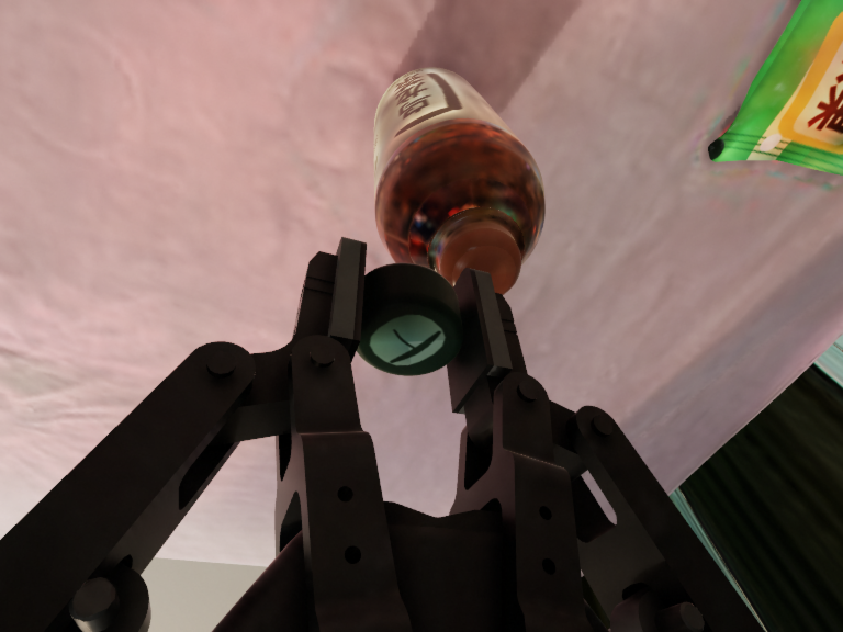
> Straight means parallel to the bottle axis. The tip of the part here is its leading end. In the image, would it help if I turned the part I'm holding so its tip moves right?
No

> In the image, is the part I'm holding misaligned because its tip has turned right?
Yes

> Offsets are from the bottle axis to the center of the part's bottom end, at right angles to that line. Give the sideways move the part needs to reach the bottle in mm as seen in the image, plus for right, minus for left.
+25.2 mm

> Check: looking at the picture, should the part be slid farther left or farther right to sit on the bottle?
Farther right

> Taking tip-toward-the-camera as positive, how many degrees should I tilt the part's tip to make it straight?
-7 degrees
